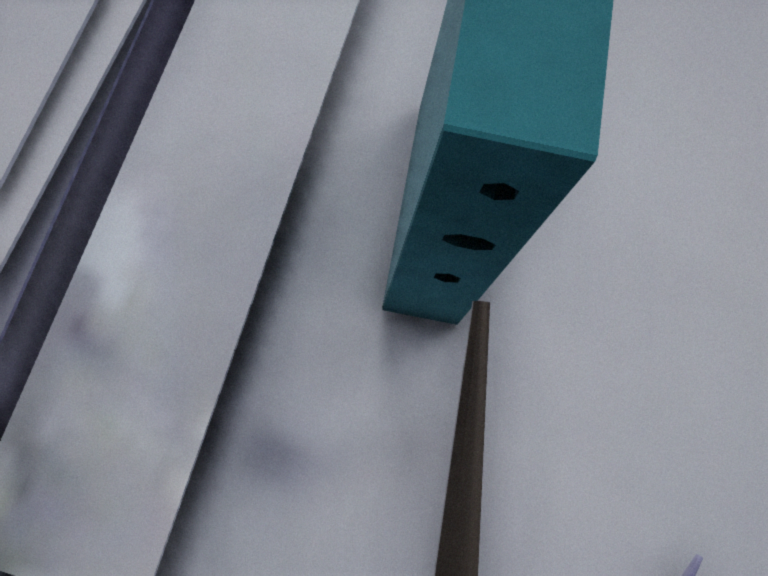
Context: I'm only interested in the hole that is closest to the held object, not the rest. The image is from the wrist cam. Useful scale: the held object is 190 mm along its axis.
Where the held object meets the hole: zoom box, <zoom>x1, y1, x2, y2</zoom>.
<zoom>280, 176, 680, 576</zoom>
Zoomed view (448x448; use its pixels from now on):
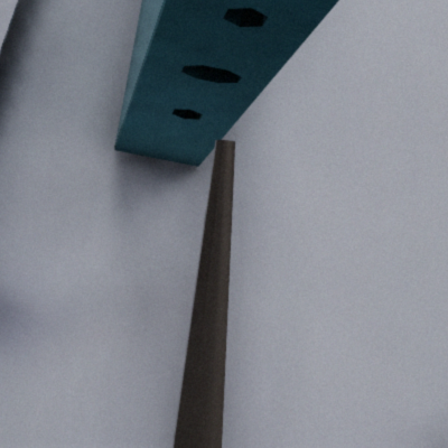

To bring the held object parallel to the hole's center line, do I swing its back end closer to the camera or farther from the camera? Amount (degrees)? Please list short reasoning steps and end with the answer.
If it were straight, the held object would be seen about 73° from end-on
It's seen about 86° from end-on
Its back end leans 86 - 73 = 13° farther from the camera, so its leading end points closer to the camera
So: closer, 13°

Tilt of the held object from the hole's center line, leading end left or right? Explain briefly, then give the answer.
Leading end at [225, 141]
30 mm back along its center line: [201, 394]
If it were straight, that would be at [187, 400]
The difference has a component of 14.7 px right
At about 8.92 px/mm, that's 14.7 / 8.92 = 1.6 mm
Its back end leans asin(1.6 / 30) = 3° that way, so its leading end points left
So: left

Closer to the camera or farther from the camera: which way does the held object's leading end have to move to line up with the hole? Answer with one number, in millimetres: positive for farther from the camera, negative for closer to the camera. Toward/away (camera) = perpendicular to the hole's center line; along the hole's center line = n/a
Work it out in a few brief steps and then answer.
Leading end at [225, 141], hole at [211, 74]
Gap along the axis ≈ 6.5 mm
Pushed straight in, it lands at [232, 91]
Its miss has a component of 13.5 px farther from the camera
Scale that way ≈ 2.96 px/mm
Offset = 13.5 / 2.96 = 4.6 mm
So: -4.6
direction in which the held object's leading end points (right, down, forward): [0.10, -0.99, 0.08]
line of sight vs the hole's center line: 69°
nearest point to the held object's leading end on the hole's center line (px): [203, 126]
